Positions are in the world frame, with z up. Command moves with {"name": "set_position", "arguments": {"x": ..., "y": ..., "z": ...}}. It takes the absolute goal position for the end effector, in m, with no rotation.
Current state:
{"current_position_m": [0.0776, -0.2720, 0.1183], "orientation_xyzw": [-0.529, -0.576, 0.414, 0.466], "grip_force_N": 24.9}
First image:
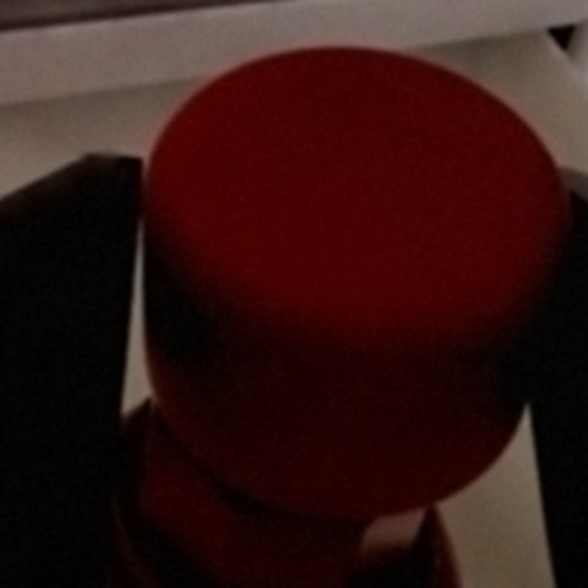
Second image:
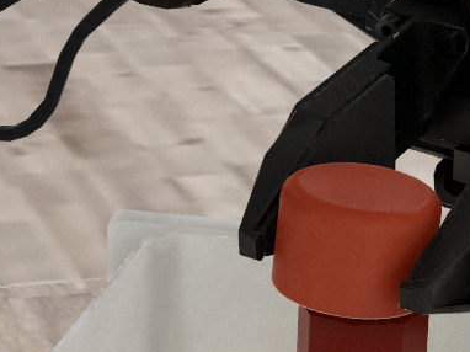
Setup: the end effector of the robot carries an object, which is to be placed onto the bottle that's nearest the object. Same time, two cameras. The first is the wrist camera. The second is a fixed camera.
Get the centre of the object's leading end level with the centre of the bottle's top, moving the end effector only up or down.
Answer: {"name": "set_position", "arguments": {"x": 0.0776, "y": -0.2720, "z": 0.1149}}
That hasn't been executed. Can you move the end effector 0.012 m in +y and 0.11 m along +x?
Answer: {"name": "set_position", "arguments": {"x": 0.1876, "y": -0.2600, "z": 0.1183}}
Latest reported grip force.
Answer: 24.9 N
